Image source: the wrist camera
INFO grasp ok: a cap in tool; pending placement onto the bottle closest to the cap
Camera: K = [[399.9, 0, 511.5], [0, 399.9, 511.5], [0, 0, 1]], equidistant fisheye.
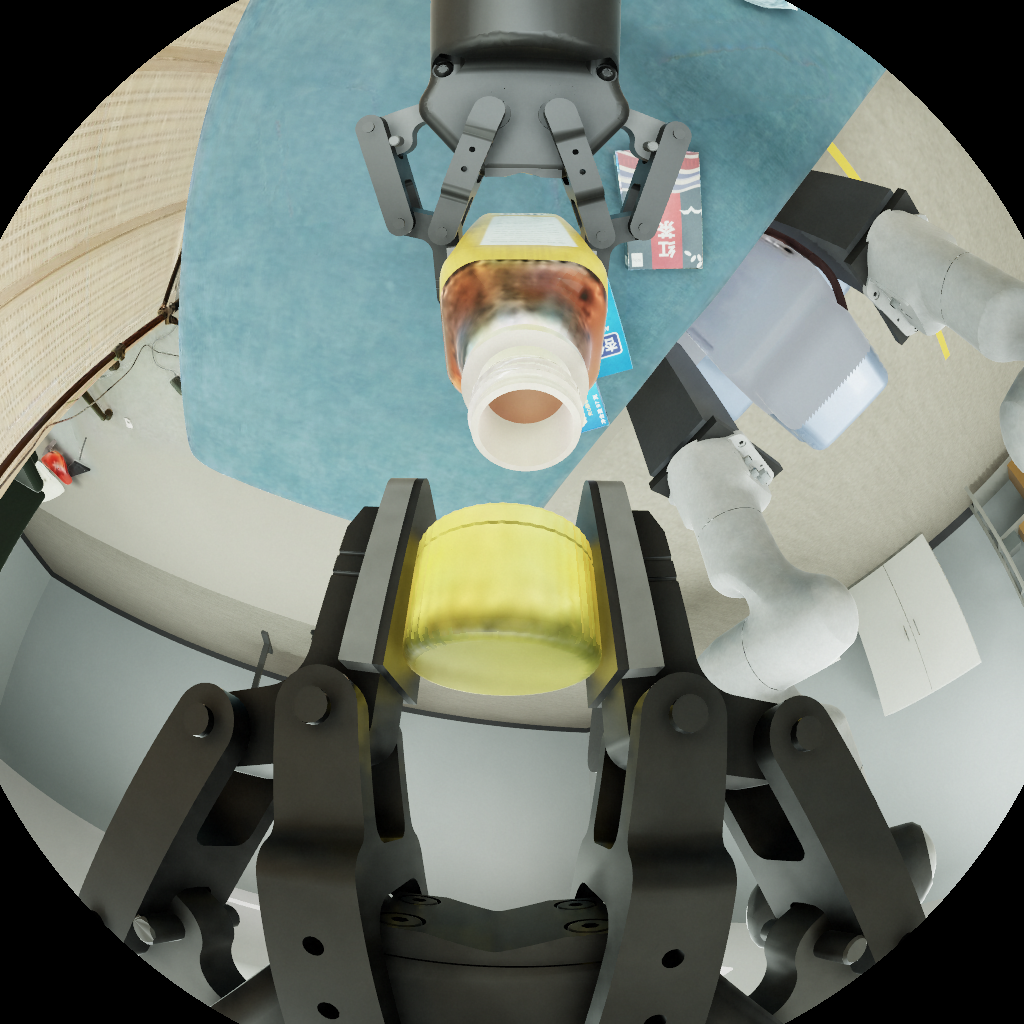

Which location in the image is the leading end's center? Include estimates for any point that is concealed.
(504, 558)
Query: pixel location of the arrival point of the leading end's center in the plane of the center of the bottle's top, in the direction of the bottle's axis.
(508, 447)
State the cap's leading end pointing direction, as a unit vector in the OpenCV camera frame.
[0.01, -0.75, 0.66]
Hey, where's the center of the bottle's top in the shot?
(526, 430)
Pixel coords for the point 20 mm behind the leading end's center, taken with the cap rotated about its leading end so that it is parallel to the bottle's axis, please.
(501, 664)
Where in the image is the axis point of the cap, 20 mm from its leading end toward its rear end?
(501, 664)
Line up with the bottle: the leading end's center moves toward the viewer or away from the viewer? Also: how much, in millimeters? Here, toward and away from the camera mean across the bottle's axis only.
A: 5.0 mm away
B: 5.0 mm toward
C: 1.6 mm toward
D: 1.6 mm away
B
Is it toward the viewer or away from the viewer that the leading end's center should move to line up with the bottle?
toward
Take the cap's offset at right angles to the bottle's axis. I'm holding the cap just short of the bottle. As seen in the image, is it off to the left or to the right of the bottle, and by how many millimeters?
To the left, 4.0 mm
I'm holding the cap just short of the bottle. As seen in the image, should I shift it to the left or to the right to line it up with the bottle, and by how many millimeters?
To the right, 4.0 mm
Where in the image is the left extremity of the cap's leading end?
(420, 556)
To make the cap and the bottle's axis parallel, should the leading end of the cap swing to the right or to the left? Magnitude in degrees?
right, 0.1°
